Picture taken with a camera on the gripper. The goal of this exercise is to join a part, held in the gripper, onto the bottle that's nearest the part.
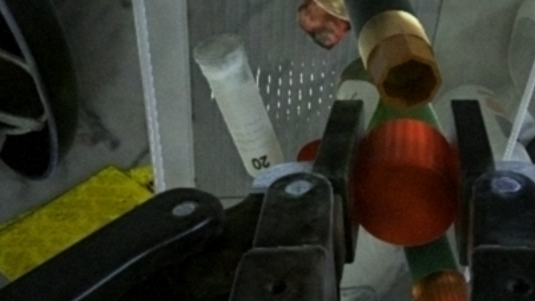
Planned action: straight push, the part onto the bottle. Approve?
No. Swing the part's rear end 8° right and 13° to the far side, pivoting on its leading end. Move the part 7.5 mm right. Then slide it straight on.
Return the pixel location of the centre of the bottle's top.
(409, 84)
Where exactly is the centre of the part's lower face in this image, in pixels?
(405, 159)
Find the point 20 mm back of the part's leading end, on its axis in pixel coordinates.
(406, 209)
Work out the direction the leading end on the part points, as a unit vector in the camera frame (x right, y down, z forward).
[-0.02, -0.45, 0.89]
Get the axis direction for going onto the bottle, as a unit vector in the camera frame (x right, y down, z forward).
[-0.22, -0.59, 0.78]
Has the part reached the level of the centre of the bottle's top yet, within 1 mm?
No
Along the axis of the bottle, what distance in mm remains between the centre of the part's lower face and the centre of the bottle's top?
27.5 mm
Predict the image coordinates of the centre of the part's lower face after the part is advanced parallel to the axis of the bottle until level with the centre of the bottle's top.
(384, 94)
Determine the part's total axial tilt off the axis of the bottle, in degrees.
16°
